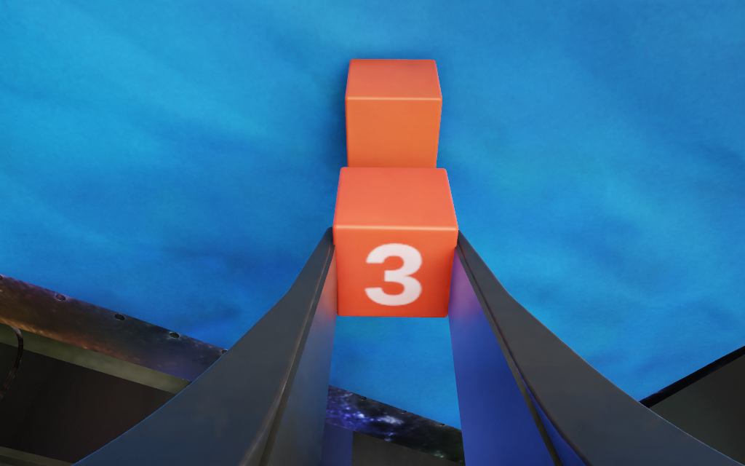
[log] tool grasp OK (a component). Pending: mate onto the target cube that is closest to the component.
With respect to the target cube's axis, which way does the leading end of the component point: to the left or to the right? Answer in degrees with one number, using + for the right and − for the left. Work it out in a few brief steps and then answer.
Leading end at [391, 210]
20 mm back along its center line: [393, 252]
If it were straight, that would be at [392, 257]
The difference has a component of 0.6 px to the right
At about 3.75 px/mm, that's 0.6 / 3.75 = 0.2 mm
Its back end leans asin(0.2 / 20) = 1° that way, so its leading end points to the left
Answer: -1
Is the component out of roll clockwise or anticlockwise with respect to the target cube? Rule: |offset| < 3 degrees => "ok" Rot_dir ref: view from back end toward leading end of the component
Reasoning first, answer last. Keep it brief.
Across its leading end, its midline runs from [341, 210] to [442, 211]
Matched to the target cube, that would run from [341, 210] to [442, 211]
So it's rolled about 0°
Answer: ok
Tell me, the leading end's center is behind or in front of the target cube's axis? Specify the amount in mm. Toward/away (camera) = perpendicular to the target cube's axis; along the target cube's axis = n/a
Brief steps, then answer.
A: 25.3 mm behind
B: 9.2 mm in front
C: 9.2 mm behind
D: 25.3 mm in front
Leading end at [391, 210], target cube at [392, 140]
Gap along the axis ≈ 24.5 mm
Pushed straight on, it lands at [391, 164]
Its miss has a component of 24.1 px away from the viewer
Scale that way ≈ 2.62 px/mm
Offset = 24.1 / 2.62 = 9.2 mm
Answer: C
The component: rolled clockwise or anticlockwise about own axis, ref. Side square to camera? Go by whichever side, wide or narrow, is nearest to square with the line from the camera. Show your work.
Across its leading end, its midline runs from [341, 210] to [442, 211]
Square to the camera, that would run from [341, 212] to [442, 209]
So it's rolled about 3° clockwise
Answer: clockwise
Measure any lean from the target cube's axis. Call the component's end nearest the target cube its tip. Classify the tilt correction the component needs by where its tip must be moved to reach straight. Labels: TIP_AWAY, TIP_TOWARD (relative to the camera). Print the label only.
TIP_TOWARD
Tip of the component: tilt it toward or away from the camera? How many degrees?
Toward, 5°
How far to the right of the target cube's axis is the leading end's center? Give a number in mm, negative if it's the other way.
-0.5
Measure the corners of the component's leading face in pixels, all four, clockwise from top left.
[340, 165], [446, 166], [438, 251], [343, 249]
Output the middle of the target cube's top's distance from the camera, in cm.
16.9 cm
